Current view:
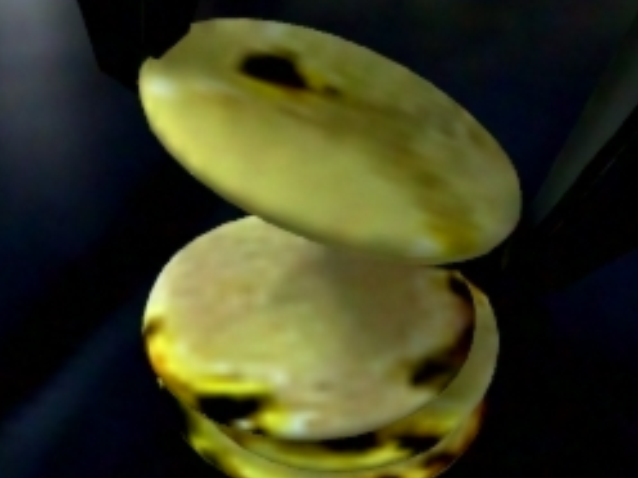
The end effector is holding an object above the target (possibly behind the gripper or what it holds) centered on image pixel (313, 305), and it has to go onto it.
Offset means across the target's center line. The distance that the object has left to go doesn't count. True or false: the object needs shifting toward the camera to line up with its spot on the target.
True

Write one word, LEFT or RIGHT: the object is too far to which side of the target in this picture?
RIGHT

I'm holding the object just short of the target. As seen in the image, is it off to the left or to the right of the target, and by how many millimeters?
To the right, 2.6 mm

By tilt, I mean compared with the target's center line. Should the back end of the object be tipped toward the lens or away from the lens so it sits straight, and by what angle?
Toward the lens, 5.2°

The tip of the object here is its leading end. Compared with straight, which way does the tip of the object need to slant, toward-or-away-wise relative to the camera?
Away from the camera

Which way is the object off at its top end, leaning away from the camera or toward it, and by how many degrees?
Away from the camera, 5.2°

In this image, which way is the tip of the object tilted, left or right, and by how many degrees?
Left, 16.5 degrees
